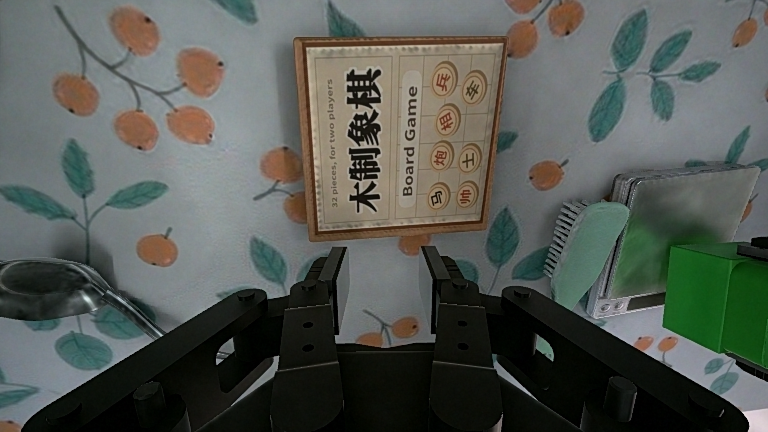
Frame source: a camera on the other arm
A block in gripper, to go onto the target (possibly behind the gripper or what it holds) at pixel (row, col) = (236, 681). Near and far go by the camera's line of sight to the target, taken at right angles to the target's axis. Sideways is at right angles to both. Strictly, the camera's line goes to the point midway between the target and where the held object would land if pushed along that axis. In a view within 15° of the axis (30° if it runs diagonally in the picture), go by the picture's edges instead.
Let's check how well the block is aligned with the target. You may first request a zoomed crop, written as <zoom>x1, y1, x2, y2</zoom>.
<zoom>428, 80, 768, 420</zoom>
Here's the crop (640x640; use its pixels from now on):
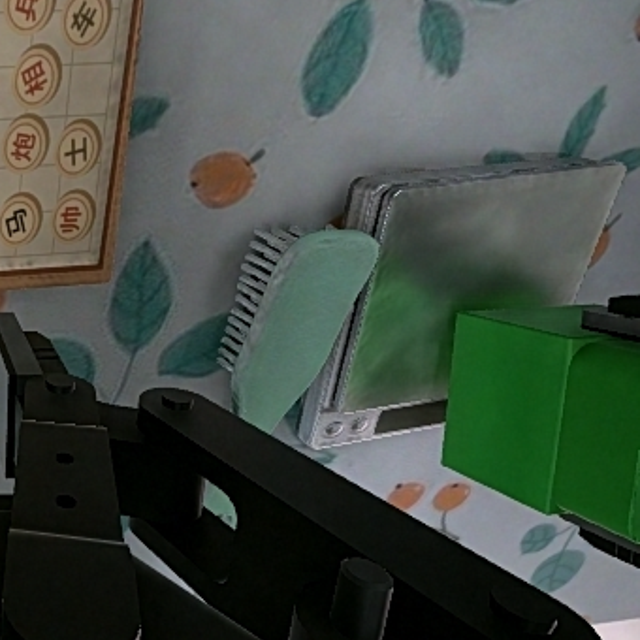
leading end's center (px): [516, 384]
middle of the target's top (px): [477, 294]
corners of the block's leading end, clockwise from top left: [456, 311], [593, 303], [572, 452], [440, 465]
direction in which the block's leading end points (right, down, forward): [-0.16, -0.14, 0.98]
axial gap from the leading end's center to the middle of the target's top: 15 mm
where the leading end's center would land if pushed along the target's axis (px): [481, 364]

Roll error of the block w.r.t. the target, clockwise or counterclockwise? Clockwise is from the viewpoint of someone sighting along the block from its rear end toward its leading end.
clockwise

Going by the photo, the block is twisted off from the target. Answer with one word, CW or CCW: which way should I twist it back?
CCW

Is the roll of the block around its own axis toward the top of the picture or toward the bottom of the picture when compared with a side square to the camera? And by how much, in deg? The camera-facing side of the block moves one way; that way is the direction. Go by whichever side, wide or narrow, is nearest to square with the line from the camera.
down, 19°

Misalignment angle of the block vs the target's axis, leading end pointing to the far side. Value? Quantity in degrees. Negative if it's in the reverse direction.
7

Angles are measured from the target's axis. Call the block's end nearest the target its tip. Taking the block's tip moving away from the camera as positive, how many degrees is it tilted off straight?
7°

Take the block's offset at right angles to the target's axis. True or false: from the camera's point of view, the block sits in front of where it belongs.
False

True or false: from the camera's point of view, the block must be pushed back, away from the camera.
False
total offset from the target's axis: 37 mm
